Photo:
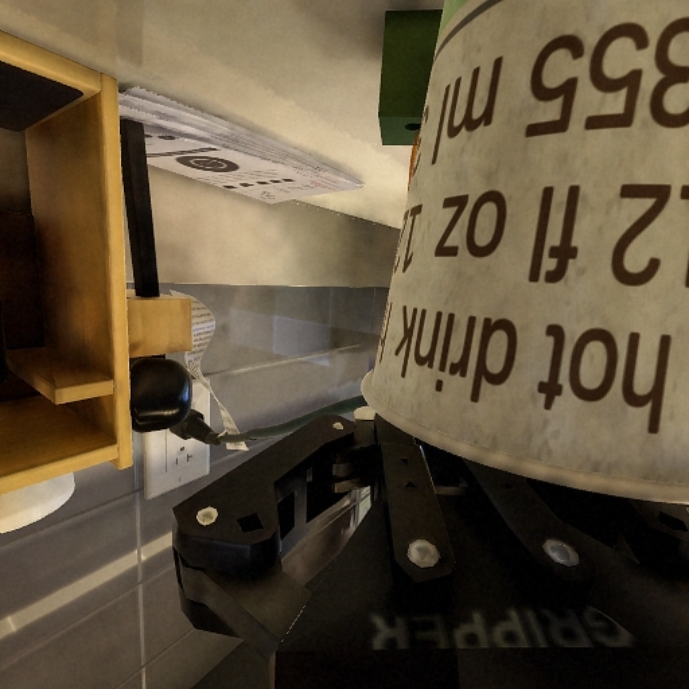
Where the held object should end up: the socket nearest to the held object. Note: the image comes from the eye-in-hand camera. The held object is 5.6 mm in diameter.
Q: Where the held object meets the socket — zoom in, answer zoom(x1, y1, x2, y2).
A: zoom(350, 40, 490, 180)
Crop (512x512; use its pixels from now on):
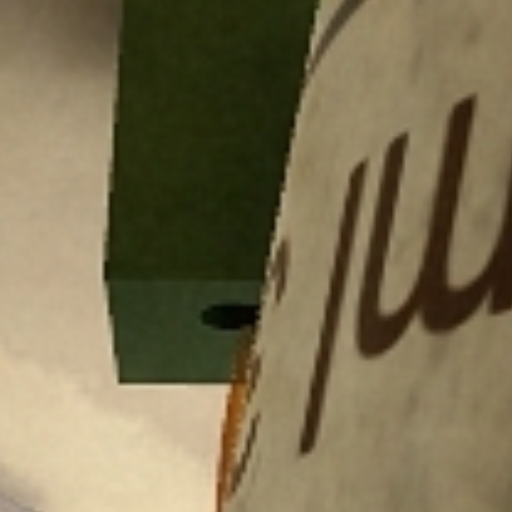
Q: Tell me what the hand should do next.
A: Swing the held object's tail end 6° to the near side, pivoting on its leading end. Move the held object 3 mm left and 2 mm to the far side. Then slide it straight in.
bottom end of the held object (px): [259, 327]
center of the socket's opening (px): [233, 316]
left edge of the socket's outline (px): [199, 316]
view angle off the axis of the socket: 70°
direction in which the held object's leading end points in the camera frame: [0.04, -0.96, -0.29]
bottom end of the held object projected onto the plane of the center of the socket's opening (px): [261, 309]
